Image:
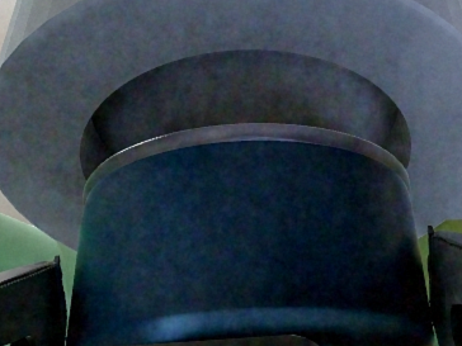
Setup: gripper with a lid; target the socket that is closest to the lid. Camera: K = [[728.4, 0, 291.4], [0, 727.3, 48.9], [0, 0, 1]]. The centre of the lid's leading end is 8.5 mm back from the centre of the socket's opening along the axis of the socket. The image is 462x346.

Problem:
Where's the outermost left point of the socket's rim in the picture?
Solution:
(82, 170)

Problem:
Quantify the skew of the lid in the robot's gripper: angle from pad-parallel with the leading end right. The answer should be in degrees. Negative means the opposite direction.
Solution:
1

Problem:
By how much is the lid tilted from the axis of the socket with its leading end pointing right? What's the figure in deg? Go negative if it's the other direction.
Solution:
0

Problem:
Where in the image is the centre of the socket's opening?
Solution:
(248, 165)

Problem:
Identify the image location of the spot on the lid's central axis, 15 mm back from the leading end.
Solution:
(250, 261)

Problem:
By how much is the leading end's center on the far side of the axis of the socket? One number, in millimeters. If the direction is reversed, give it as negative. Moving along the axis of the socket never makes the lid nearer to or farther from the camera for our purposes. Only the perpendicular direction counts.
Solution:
-0.7

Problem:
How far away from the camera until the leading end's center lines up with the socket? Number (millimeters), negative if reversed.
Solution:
0.7

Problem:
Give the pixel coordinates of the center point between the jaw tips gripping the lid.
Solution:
(246, 276)

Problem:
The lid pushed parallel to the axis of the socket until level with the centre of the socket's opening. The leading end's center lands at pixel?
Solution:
(248, 163)

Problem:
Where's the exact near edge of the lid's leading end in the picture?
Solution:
(247, 120)

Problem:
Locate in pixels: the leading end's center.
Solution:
(248, 194)

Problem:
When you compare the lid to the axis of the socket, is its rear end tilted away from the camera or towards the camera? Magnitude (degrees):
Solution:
12° away

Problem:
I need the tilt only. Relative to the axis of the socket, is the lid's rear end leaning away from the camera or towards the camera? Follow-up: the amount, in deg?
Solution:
12° away
